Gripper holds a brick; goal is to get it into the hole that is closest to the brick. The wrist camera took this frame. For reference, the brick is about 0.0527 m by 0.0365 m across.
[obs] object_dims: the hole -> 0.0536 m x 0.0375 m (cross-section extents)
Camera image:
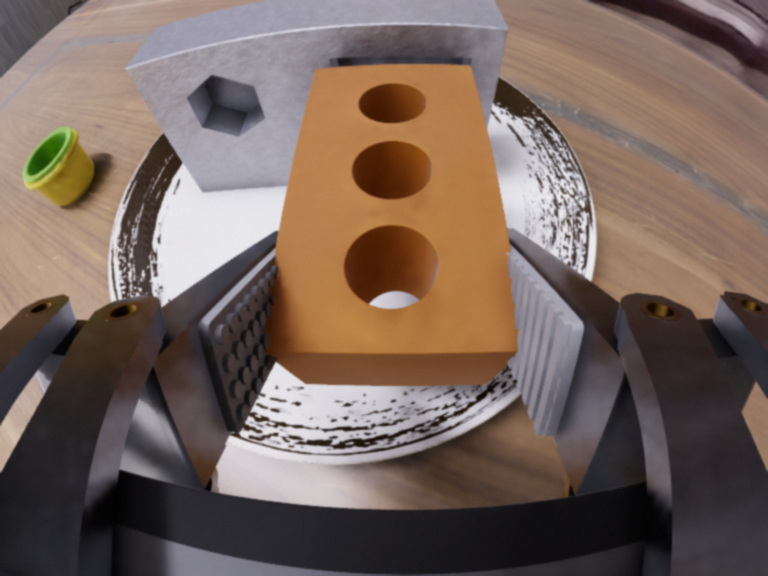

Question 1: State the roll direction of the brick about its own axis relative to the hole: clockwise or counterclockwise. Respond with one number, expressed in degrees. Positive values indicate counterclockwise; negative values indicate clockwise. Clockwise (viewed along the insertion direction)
1
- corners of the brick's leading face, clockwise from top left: (315, 68), (470, 64), (461, 139), (331, 142)
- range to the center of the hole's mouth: 16.1 cm
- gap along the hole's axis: 15 mm
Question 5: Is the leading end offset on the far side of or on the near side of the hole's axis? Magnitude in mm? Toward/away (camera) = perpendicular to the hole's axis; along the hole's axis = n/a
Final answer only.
near side, 6 mm
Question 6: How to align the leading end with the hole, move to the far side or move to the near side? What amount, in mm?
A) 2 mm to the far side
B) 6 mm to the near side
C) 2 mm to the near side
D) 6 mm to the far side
D
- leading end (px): (394, 104)
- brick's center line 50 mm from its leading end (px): (394, 211)
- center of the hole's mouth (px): (401, 93)
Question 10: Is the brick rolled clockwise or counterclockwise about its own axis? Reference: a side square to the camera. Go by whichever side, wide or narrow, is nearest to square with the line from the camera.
counterclockwise
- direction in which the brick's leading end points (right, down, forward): [0.02, -0.91, 0.42]
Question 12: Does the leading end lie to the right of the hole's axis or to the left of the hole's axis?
left
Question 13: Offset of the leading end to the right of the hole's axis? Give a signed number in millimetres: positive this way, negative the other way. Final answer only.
-3
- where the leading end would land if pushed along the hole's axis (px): (394, 81)
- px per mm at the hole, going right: 2.5
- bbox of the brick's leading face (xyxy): [315, 64, 470, 142]
